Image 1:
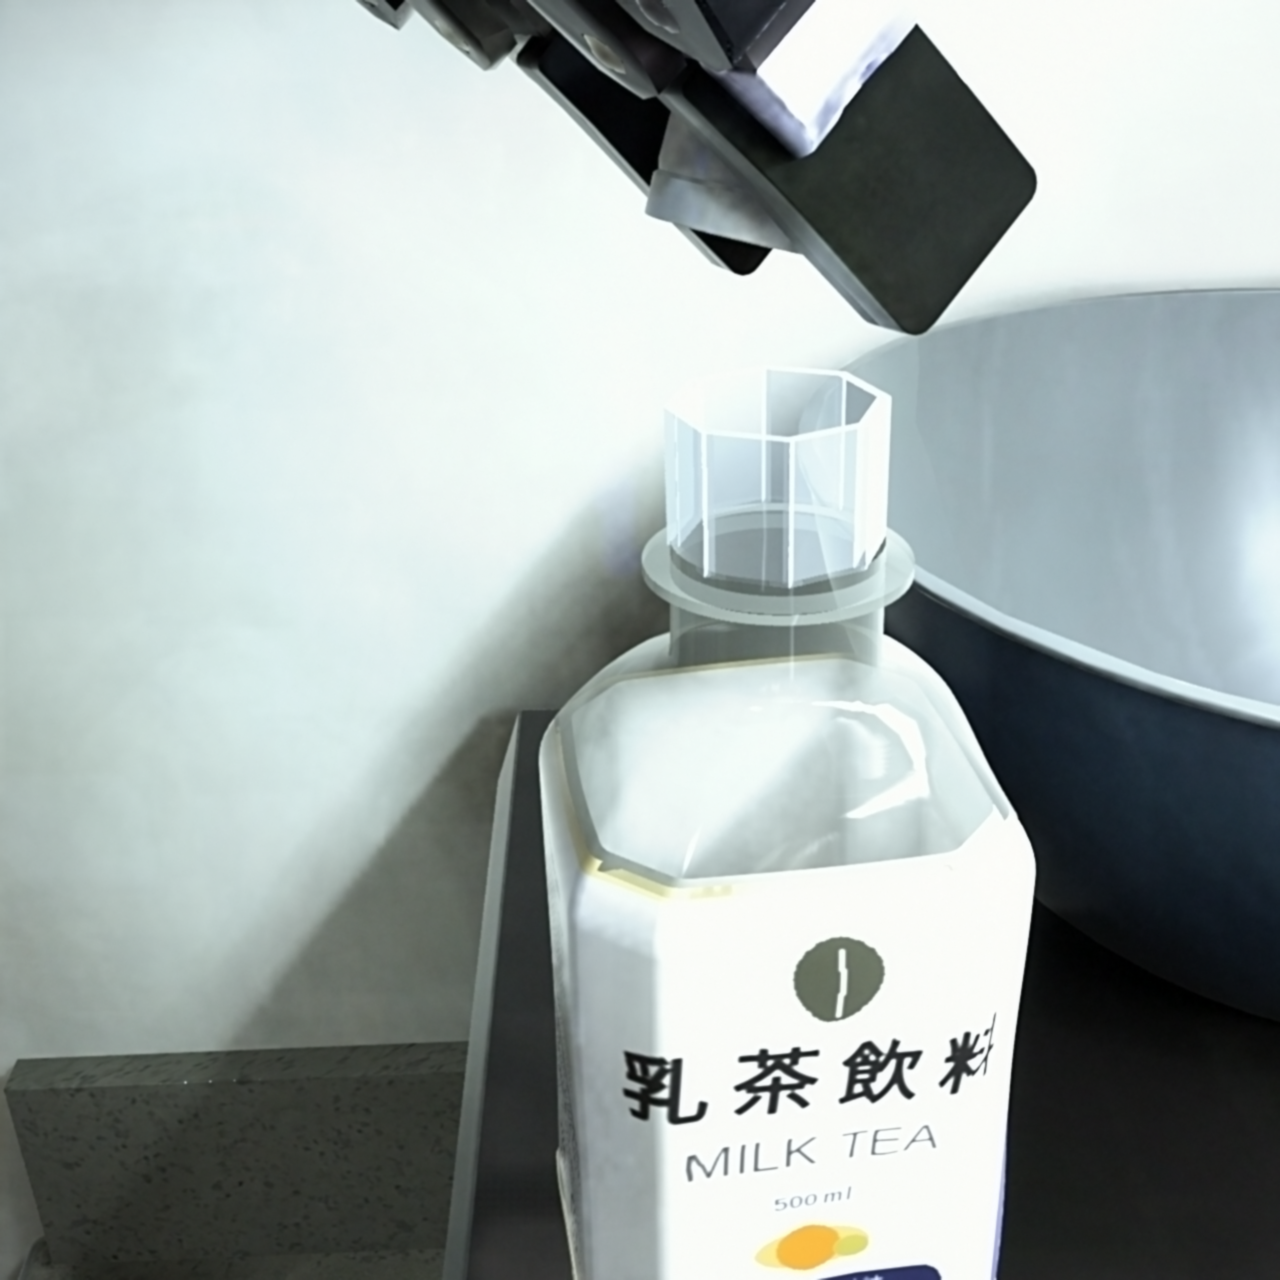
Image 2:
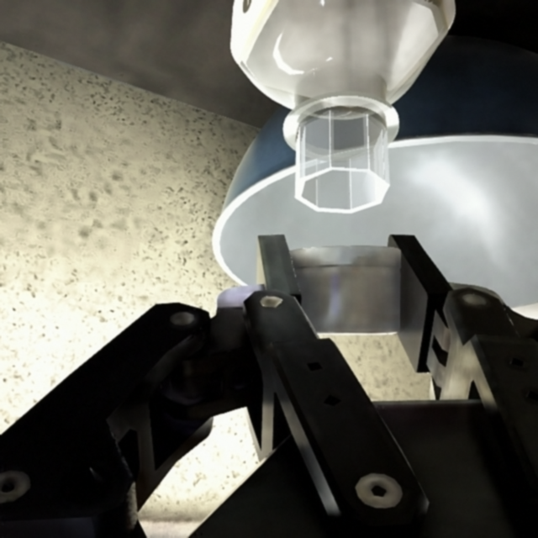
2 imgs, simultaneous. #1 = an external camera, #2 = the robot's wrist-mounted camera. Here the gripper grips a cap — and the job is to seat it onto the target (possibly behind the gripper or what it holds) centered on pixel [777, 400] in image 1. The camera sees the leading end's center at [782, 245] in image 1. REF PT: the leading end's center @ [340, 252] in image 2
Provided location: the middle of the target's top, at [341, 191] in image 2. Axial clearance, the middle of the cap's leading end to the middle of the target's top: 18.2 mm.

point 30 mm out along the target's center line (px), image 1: [781, 135]
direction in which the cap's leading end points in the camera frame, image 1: [-0.21, 0.93, 0.29]
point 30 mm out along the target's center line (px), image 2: [342, 293]
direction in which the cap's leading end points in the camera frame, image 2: [-0.01, -1.00, 0.08]
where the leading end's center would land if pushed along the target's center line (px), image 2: [340, 191]
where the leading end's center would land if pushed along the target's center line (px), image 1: [780, 401]

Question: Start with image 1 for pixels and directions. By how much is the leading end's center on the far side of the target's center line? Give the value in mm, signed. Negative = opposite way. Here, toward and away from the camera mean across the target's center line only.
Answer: 0

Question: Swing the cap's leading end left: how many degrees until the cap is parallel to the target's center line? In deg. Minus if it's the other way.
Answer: -13

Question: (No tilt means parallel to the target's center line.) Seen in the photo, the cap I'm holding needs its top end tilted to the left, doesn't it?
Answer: Yes

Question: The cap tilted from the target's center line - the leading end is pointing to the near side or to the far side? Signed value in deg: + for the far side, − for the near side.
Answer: -11

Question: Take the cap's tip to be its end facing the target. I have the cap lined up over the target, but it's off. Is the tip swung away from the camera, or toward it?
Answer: Toward the camera.

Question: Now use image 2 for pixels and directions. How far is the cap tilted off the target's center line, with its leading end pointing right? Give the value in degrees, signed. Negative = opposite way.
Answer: 0
